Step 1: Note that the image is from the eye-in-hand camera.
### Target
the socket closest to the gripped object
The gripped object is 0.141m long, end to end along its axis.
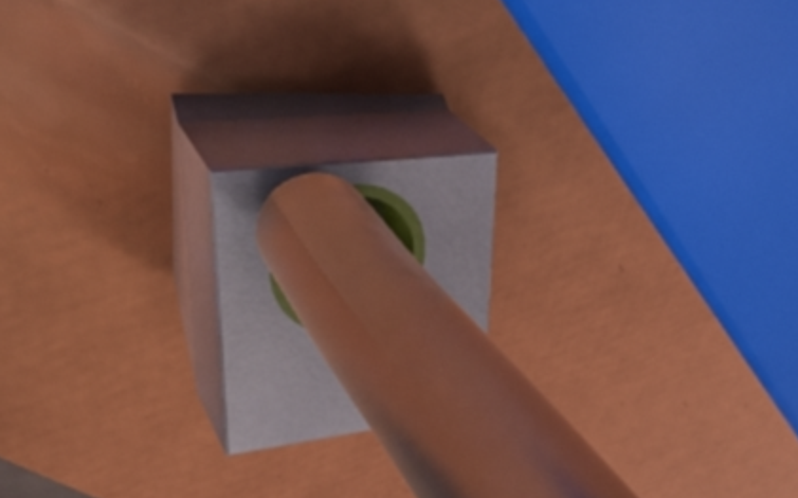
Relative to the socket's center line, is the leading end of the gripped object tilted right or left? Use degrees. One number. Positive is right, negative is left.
+1

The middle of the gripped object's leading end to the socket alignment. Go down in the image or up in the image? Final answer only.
down

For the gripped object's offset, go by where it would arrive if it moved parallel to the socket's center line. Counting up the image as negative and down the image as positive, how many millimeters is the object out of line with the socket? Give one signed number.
-11.5 mm

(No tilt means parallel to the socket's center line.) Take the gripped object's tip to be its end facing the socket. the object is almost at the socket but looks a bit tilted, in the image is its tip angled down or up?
its tip is angled down.

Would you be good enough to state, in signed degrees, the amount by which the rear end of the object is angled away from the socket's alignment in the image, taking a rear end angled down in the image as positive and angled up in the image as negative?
-3°

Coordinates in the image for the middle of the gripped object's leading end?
(310, 224)

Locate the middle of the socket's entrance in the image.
(349, 261)

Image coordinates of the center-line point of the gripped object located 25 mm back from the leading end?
(353, 280)

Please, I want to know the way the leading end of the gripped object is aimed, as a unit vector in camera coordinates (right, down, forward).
[-0.48, -0.42, 0.77]

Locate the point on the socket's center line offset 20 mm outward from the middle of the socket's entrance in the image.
(388, 309)

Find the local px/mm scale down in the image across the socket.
5.2

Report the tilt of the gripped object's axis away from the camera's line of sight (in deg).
24°

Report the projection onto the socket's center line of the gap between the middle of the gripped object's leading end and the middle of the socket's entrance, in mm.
6.6 mm

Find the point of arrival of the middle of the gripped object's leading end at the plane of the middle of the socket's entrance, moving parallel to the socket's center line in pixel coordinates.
(298, 209)

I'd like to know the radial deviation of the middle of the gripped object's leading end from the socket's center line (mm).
13.5 mm
